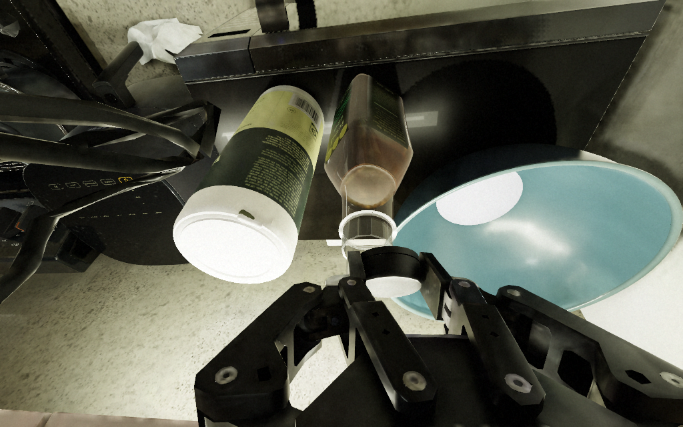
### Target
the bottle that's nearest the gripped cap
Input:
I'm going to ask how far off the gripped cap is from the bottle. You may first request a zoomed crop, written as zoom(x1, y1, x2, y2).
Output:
zoom(320, 170, 470, 320)
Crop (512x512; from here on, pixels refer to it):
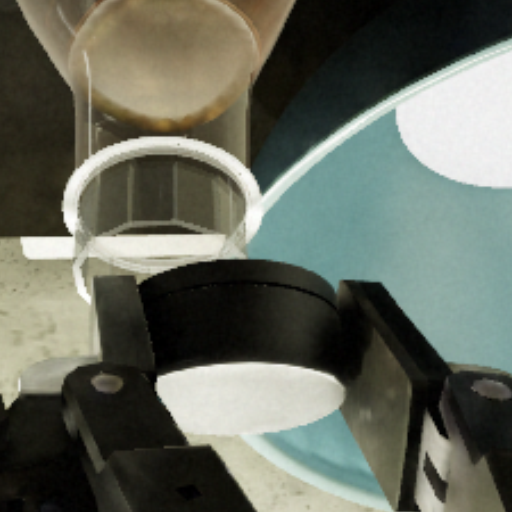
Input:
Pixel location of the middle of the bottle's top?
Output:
(160, 277)
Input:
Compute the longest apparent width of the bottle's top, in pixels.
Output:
177 px
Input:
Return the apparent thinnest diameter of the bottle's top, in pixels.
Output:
109 px
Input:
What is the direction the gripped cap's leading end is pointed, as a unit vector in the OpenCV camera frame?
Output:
[0.00, -0.82, 0.57]
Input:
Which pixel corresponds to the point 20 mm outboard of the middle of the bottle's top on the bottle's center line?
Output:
(159, 370)
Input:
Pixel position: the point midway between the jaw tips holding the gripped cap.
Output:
(229, 327)
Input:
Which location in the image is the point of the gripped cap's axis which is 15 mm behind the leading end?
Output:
(235, 385)
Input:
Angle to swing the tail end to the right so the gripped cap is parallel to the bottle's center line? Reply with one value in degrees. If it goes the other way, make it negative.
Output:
-3
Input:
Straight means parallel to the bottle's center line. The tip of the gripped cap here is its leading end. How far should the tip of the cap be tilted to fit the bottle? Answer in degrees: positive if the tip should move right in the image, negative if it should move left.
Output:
+3°
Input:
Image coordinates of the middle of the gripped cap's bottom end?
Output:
(226, 305)
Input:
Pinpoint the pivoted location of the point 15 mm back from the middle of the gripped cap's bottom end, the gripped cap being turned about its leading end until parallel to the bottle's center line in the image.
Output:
(230, 378)
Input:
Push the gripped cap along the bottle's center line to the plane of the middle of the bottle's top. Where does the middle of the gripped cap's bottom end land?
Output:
(225, 279)
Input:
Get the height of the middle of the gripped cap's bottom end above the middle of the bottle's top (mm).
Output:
5.8 mm
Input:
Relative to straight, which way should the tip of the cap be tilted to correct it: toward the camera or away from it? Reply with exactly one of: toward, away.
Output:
away
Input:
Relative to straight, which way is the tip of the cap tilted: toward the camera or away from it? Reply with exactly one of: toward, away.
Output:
toward
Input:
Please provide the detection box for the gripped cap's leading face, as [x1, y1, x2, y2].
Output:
[120, 255, 336, 347]
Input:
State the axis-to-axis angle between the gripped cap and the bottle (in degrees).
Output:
11 degrees
